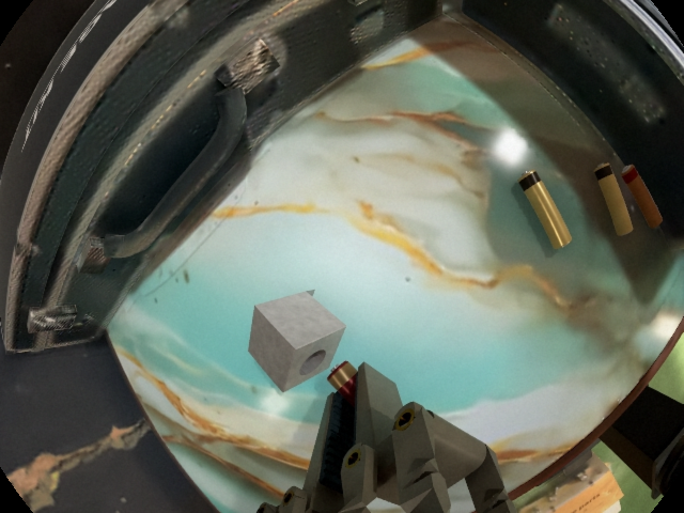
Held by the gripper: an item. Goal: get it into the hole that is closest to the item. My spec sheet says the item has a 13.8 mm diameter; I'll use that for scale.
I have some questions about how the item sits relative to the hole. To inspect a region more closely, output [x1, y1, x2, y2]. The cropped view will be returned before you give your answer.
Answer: [260, 310, 370, 420]
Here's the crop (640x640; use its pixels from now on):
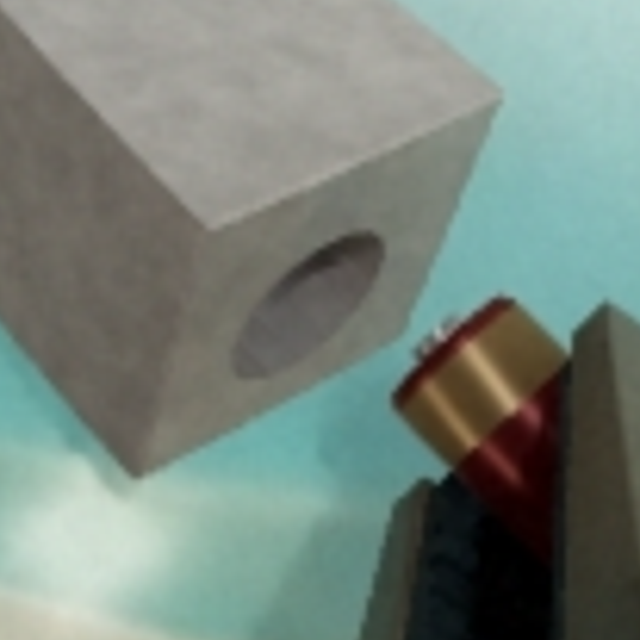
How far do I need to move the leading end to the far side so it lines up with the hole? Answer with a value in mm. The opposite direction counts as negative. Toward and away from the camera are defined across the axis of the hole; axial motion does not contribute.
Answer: 0.5
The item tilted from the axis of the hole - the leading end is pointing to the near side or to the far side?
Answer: near side
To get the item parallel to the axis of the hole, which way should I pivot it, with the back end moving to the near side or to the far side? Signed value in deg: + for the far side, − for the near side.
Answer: -13
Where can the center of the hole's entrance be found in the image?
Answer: (309, 307)
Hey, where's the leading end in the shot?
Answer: (433, 333)
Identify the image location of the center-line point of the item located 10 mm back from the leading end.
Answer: (516, 417)
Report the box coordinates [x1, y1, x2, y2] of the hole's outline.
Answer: [230, 231, 383, 381]
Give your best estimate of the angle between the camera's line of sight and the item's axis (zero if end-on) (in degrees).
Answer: 84
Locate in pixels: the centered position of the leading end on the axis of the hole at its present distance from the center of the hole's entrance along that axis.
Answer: (387, 382)
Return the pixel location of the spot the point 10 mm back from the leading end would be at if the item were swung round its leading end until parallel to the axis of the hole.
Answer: (519, 410)
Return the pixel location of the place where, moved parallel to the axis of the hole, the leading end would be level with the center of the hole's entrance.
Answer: (354, 259)
